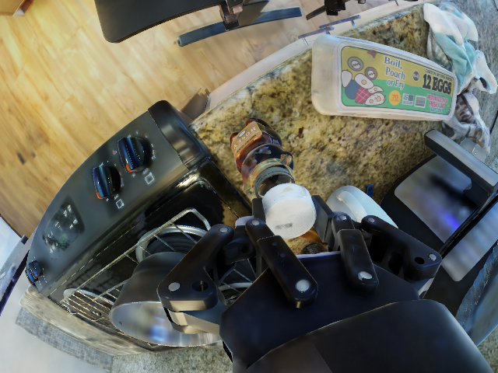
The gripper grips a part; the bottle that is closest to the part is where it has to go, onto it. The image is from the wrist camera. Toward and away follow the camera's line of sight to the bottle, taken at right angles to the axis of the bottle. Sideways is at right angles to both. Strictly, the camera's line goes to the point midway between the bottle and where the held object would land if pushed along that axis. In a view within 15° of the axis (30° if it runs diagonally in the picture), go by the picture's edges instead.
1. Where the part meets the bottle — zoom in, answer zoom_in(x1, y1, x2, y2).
zoom_in(220, 160, 320, 260)
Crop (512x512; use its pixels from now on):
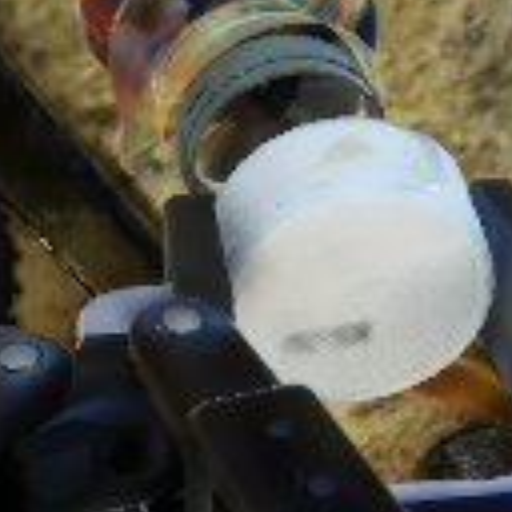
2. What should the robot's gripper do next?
Swing the part's tail end 7° to the right, pivoting on its leading end. Shift the part 2.3 mm to the left and 7.7 mm toward the viewer. Then push it straight on.
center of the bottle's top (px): [291, 160]
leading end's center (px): [340, 227]
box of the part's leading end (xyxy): [208, 115, 467, 325]
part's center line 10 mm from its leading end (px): [350, 268]
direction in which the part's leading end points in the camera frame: [-0.02, -0.54, 0.84]
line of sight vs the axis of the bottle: 36°
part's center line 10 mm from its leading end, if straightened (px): [358, 266]
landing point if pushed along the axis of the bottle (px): [321, 189]
